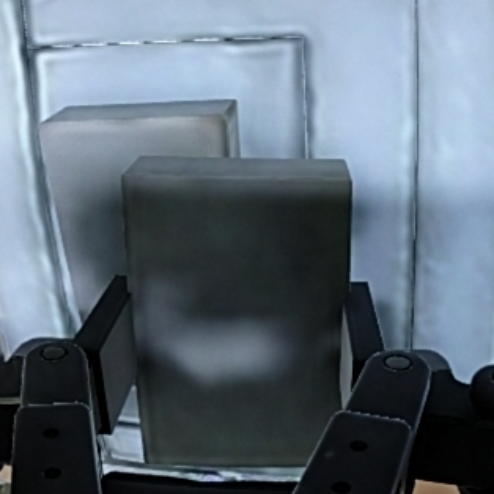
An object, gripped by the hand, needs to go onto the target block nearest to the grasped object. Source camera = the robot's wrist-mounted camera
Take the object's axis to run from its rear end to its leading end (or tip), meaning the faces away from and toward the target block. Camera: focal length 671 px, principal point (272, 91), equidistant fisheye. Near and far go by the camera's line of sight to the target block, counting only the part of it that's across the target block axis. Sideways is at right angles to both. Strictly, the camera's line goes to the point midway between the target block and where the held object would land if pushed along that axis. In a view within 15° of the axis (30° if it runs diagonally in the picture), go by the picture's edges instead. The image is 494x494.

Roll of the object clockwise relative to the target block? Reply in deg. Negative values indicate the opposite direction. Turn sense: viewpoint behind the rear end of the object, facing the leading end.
3
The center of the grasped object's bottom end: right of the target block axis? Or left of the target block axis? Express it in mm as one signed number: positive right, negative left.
28.1
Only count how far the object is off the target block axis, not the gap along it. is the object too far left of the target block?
no
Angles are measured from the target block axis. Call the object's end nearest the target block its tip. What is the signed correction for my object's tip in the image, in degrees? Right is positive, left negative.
3°
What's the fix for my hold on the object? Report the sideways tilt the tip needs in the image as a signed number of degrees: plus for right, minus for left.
3°
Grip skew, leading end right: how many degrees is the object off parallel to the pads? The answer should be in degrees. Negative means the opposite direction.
0
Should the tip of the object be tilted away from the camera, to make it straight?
No
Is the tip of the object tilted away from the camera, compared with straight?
Yes
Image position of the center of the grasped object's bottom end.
(243, 306)
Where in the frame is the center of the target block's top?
(145, 262)
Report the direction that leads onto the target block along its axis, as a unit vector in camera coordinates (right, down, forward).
[0.13, -0.24, 0.96]
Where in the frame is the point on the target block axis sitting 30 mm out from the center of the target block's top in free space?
(107, 320)
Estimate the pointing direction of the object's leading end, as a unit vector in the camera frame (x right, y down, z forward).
[0.03, -0.15, 0.99]
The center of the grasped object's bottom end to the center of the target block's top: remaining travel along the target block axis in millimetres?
11.7 mm
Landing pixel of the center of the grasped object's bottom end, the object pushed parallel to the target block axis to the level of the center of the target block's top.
(251, 283)
